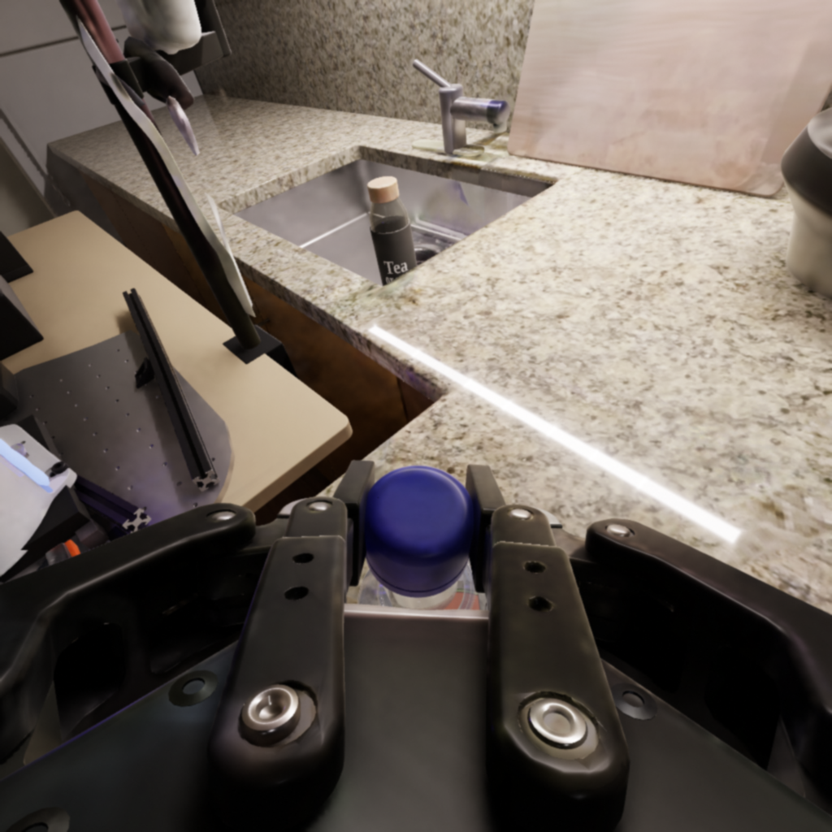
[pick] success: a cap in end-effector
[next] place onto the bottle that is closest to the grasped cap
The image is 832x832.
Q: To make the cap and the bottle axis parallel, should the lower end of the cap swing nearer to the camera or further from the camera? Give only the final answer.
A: nearer

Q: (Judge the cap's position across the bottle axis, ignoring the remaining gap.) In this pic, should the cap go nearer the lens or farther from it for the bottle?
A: Nearer

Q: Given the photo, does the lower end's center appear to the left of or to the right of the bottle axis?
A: right

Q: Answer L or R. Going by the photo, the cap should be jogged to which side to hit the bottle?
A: L

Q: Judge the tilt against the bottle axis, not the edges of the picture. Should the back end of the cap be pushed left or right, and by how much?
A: Left, 9°
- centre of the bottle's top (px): (417, 560)
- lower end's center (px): (417, 545)
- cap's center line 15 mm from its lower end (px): (418, 520)
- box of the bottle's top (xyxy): [377, 523, 459, 601]
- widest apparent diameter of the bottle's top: 84 px
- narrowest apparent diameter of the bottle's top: 77 px
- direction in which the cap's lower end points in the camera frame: [-0.02, 0.68, 0.73]
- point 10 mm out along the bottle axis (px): (412, 544)
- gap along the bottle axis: 5.0 mm
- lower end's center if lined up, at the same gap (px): (415, 552)
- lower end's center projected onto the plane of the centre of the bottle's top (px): (419, 553)
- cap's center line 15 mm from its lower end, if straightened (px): (409, 519)
